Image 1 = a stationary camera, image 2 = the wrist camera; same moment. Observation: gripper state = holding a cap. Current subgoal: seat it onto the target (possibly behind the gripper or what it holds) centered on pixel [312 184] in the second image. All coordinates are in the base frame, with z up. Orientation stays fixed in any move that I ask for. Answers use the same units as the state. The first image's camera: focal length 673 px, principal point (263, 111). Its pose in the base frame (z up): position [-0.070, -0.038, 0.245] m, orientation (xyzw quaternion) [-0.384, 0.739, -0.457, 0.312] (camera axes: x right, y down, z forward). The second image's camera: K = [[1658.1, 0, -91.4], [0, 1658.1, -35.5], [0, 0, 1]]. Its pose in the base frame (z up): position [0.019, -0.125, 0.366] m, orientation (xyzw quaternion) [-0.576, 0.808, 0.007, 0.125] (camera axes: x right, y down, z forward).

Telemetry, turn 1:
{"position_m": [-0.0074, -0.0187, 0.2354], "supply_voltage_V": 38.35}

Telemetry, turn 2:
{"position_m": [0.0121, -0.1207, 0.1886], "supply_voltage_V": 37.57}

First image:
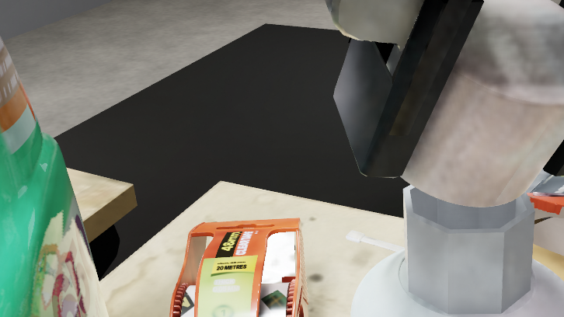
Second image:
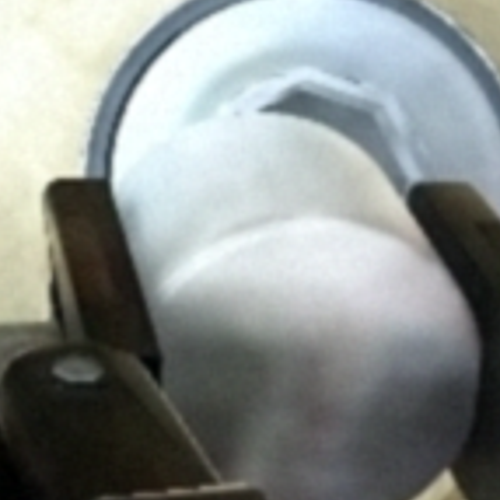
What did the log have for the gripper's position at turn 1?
[-0.0074, -0.0187, 0.2354]
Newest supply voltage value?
37.57 V
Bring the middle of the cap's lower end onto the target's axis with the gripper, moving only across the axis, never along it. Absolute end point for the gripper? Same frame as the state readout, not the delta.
[0.0169, -0.1299, 0.1886]
